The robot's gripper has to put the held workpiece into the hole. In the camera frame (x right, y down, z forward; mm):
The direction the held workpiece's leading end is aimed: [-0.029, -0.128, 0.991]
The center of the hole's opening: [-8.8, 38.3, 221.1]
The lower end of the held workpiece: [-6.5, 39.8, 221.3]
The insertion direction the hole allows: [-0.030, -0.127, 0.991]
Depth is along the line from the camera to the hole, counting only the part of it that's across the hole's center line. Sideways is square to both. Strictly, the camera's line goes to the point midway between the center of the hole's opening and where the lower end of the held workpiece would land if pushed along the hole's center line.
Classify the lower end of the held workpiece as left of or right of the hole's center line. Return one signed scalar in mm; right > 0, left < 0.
2.3
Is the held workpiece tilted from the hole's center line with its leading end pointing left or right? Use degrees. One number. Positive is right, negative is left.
0.1
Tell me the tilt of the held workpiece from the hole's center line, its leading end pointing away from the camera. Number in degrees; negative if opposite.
-0.1
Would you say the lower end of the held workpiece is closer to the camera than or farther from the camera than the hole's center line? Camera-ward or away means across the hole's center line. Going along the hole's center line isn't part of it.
farther
